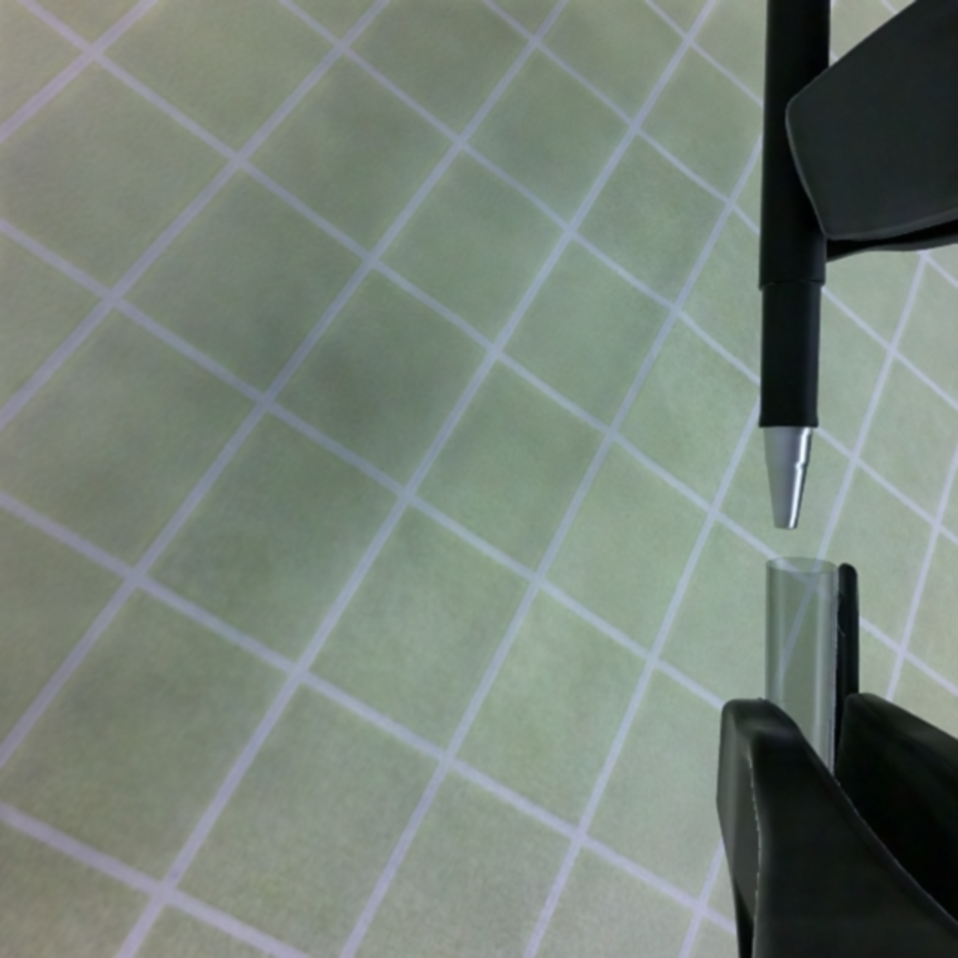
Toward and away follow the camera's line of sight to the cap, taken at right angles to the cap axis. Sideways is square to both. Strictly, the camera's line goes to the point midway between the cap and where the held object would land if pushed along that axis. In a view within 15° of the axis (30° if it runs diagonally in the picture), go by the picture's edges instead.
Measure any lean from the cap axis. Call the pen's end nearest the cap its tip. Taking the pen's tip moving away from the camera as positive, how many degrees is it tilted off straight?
-6°
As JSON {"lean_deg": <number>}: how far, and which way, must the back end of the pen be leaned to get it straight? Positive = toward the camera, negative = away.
{"lean_deg": 6}
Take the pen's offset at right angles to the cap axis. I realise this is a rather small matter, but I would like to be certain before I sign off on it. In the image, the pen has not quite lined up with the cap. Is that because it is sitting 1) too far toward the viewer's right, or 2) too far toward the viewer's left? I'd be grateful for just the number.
2
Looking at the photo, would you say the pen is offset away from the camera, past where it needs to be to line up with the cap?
Yes
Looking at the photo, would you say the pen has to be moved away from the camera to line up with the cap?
No
